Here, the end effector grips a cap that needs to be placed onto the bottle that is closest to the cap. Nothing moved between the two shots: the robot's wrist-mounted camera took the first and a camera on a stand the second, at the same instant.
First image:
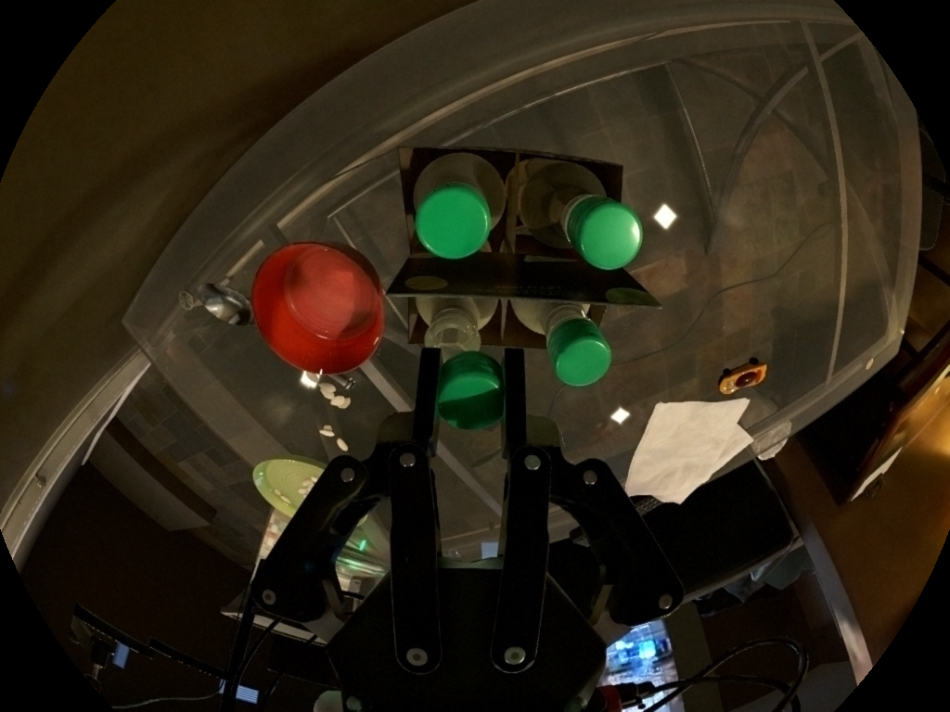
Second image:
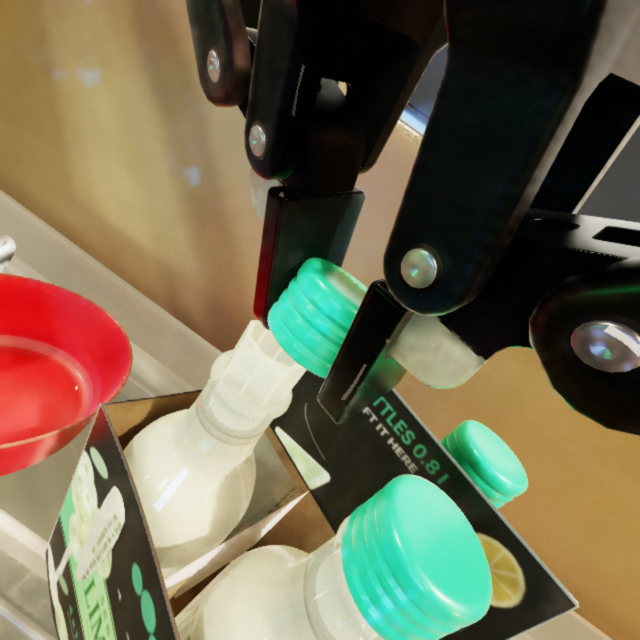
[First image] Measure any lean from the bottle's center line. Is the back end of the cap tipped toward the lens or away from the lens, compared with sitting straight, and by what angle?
Toward the lens, 5°
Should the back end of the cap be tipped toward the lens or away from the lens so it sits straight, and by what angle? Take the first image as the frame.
Away from the lens, 5°
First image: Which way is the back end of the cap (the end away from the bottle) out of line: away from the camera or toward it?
Toward it
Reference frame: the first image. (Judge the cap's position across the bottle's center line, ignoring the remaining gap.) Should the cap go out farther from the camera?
No
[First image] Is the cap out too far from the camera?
Yes
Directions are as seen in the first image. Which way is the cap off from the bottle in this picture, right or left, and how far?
Right, 8.7 mm
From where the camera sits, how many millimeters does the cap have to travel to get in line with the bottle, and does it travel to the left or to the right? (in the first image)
8.7 mm, to the left
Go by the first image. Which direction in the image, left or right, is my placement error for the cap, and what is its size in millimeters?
Right, 8.7 mm
